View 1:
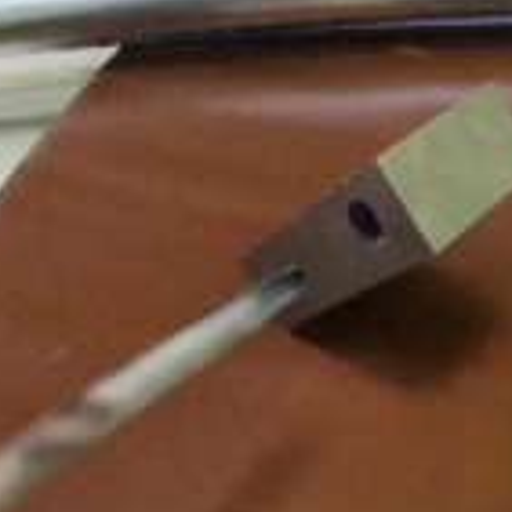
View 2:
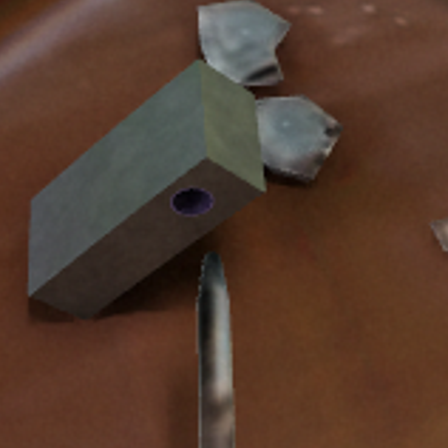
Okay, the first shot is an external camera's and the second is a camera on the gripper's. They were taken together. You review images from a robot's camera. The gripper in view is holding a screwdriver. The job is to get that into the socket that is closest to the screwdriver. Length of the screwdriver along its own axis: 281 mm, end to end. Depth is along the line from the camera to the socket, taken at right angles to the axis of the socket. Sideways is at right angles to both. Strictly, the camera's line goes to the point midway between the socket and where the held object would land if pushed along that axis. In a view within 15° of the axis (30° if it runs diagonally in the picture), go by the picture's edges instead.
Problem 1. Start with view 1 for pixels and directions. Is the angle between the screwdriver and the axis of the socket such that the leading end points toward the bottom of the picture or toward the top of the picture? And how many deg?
4 deg down

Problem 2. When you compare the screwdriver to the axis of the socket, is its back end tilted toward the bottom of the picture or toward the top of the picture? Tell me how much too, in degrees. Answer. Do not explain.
4 deg up

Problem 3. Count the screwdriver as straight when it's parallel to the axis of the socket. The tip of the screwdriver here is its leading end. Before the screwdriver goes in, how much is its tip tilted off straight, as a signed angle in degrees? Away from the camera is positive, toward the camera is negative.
+3°

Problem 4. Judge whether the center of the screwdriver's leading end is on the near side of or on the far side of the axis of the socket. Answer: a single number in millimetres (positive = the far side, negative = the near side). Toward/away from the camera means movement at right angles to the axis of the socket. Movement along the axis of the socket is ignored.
-4

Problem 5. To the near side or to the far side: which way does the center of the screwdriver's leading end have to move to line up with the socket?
Far side
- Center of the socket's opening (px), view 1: (364, 222)
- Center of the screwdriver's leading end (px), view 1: (299, 276)
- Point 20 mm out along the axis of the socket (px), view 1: (276, 293)
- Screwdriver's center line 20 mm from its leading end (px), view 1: (196, 348)
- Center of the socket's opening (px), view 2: (191, 201)
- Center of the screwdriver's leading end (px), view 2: (212, 257)
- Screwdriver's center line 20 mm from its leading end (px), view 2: (216, 335)
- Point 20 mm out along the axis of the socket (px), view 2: (197, 278)
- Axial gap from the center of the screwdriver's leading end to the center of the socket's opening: 17 mm
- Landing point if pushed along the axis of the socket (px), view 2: (206, 191)
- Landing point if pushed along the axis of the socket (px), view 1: (377, 214)

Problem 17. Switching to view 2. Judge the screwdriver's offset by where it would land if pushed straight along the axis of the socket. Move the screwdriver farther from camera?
Yes
